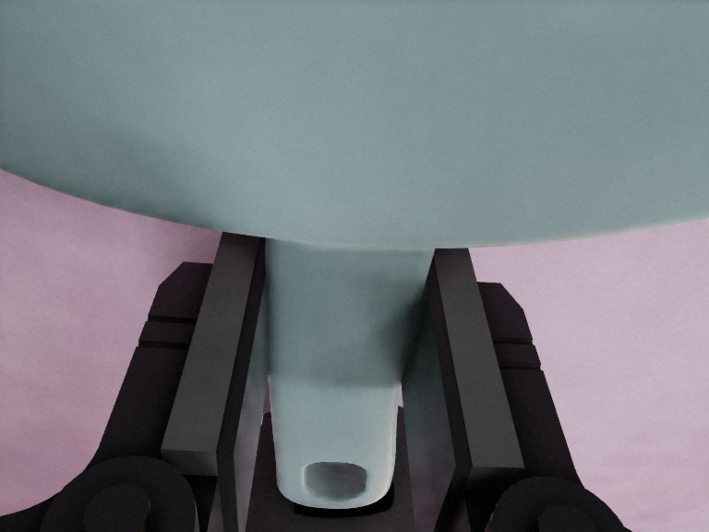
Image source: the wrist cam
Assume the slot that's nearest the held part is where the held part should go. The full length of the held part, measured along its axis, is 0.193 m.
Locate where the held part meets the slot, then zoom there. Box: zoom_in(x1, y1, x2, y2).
zoom_in(210, 142, 600, 532)
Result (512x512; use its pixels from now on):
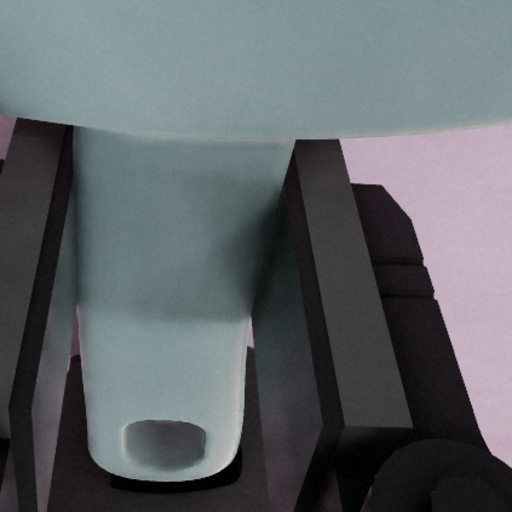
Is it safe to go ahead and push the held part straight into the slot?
No. Tilt the held part's rear end 3° left and 12° down in the image, pivoting on its leading end. Move the held part 1 mm right. Then push it straight in.
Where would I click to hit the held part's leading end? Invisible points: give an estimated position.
(165, 459)
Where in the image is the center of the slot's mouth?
(170, 463)
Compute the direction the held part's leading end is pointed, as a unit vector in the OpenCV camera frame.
[-0.02, 0.67, 0.74]
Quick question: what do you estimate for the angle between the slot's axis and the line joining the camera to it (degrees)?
10°
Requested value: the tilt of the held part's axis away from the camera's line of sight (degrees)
22°
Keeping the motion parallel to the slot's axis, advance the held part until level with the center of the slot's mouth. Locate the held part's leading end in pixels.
(167, 466)
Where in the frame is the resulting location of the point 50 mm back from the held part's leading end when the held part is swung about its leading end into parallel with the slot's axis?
(138, 368)
